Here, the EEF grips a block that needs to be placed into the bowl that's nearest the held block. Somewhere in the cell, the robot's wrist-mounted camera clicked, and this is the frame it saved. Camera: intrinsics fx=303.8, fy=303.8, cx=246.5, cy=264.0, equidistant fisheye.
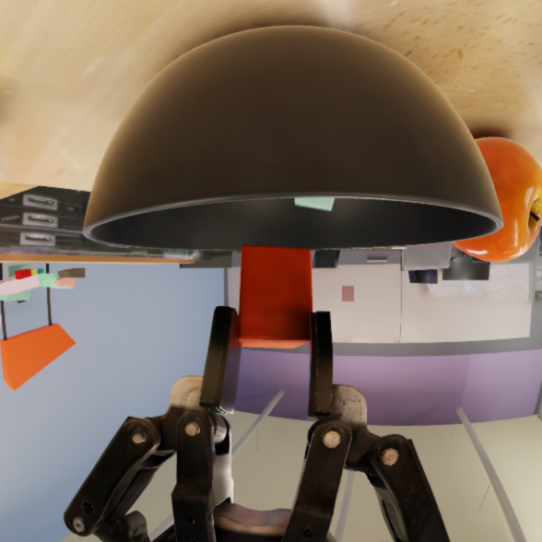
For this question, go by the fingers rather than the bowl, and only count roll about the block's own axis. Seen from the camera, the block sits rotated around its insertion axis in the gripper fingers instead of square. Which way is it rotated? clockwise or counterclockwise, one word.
clockwise

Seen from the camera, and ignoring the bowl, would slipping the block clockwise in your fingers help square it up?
No

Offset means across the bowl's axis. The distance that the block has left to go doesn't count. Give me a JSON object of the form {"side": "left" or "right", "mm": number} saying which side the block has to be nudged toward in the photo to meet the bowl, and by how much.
{"side": "right", "mm": 9.6}

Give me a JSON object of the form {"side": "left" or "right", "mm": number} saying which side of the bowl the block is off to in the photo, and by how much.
{"side": "left", "mm": 9.6}

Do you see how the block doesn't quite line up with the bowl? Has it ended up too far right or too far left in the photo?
It's ended up too far left.

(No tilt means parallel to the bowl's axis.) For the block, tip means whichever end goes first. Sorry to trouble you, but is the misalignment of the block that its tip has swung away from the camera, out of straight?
Yes

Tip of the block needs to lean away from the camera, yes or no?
No
